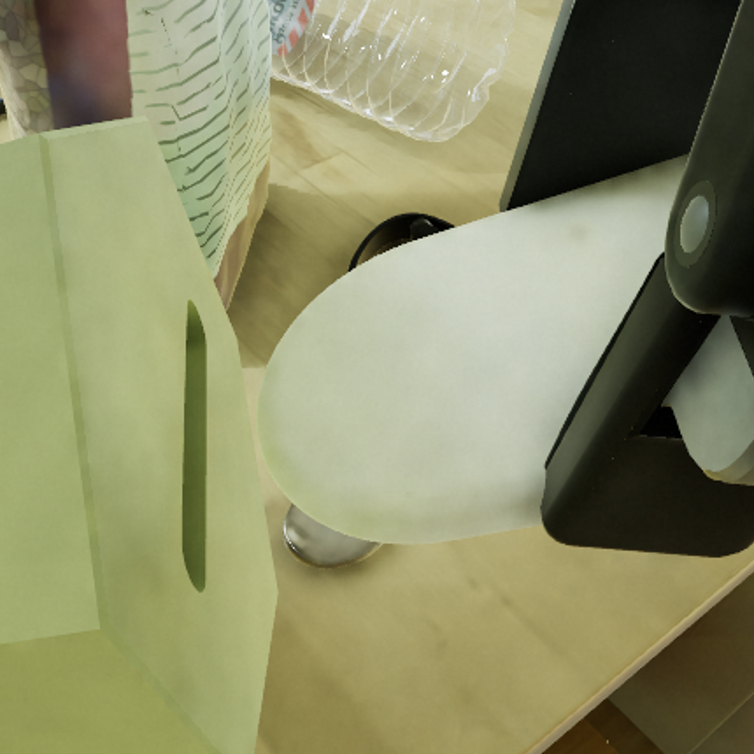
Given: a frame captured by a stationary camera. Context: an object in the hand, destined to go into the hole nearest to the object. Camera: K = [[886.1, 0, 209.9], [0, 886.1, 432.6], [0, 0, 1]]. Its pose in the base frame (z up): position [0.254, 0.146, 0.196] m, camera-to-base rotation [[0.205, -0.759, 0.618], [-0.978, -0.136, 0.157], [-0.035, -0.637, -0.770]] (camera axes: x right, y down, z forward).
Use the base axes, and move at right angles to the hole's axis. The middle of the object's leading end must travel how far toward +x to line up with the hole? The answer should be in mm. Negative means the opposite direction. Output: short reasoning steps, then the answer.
Move toward the bottom of the picture ≈ 0.0 mm, along [-0.70, -0.32, -0.64]
Move further from the camera ≈ -0.8 mm, along [0.69, -0.06, -0.72]
x: 0.0 × -0.7 + -0.8 × 0.69 = -0.6 mm
Answer: -0.6
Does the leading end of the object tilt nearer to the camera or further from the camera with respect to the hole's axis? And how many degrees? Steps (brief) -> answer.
If it were straight, the object would be seen about 80° from end-on
It's seen about 68° from end-on
Its back end leans 80 - 68 = 12° nearer to the camera, so its leading end points further from the camera
Answer: 12° further
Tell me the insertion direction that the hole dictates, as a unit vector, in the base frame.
[-0.20, 0.94, -0.26]
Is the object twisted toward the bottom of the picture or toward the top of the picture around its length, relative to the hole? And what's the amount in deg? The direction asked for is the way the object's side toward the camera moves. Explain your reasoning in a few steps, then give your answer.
Across its leading end, its midline runs from (256, 464) to (264, 374)
Matched to the hole, that would run from (256, 465) to (263, 373)
So it's rolled about 1° toward the top of the picture
Answer: 1° up
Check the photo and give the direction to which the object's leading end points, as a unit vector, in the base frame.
[-0.08, 0.89, -0.45]
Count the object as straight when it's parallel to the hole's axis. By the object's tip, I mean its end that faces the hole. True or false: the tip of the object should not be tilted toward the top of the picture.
False
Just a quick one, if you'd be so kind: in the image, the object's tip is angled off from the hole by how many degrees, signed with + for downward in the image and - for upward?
+3°
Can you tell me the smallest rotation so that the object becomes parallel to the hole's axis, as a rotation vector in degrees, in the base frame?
[11, 4, 6]
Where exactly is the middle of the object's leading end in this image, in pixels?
(260, 417)
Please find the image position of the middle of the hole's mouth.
(195, 430)
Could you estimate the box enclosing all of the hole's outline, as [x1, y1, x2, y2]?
[181, 299, 206, 589]
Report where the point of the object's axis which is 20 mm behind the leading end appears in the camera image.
(391, 382)
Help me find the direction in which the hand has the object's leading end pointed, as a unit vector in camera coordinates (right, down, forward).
[-0.87, 0.23, 0.44]
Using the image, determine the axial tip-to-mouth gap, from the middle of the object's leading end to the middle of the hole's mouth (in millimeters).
9.7
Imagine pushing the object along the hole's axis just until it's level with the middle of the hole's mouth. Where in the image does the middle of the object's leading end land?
(196, 430)
